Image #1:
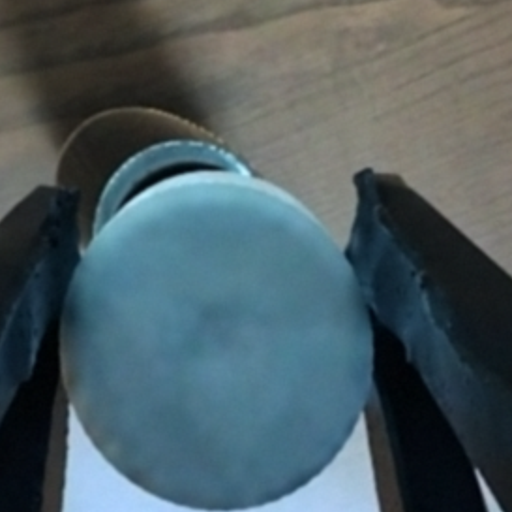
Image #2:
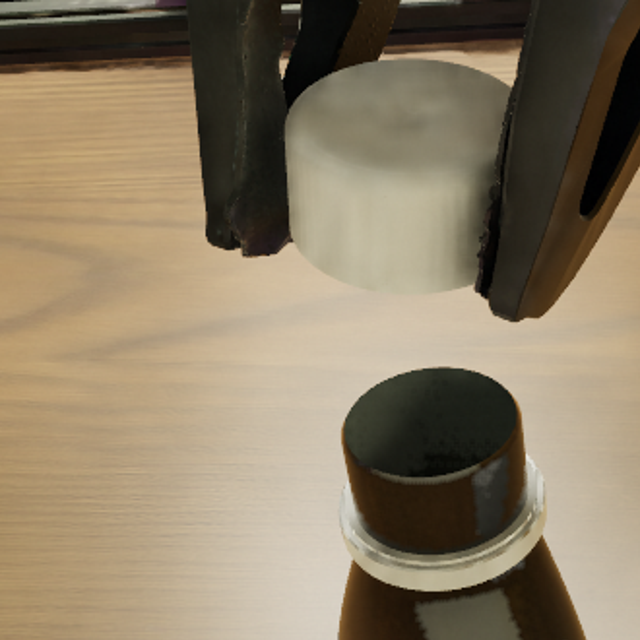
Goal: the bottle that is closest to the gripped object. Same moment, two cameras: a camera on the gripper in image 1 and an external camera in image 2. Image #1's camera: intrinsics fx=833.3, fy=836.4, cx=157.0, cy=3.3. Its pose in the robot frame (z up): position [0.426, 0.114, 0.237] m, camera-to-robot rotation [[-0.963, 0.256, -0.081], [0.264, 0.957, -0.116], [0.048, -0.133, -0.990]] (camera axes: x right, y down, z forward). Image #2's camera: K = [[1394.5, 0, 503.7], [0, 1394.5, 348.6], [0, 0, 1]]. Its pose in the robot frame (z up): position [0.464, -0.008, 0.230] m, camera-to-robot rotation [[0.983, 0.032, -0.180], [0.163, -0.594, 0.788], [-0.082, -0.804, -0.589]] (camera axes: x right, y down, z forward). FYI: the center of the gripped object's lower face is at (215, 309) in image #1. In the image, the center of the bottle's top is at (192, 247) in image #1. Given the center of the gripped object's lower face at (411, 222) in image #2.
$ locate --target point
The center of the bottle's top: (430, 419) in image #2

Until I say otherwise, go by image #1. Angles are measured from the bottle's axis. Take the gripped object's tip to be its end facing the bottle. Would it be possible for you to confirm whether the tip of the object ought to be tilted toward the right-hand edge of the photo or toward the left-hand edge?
It ought to be tilted toward the left-hand edge.

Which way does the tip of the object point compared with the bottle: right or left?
Right

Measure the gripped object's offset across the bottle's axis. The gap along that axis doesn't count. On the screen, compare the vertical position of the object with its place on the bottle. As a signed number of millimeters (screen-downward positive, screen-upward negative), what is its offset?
+2.2 mm

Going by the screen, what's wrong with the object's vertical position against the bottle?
It's low

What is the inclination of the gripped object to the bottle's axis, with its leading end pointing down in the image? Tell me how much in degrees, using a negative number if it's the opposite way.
1
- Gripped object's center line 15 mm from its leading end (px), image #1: (213, 344)
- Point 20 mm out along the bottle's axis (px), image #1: (206, 272)
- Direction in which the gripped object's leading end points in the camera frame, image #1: [0.08, 0.14, 0.99]
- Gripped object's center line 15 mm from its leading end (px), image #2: (410, 117)
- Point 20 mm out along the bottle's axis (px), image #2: (413, 299)
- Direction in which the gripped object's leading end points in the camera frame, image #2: [-0.03, 0.77, 0.64]
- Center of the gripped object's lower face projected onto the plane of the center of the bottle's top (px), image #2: (438, 410)
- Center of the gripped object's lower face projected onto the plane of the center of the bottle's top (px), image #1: (191, 262)
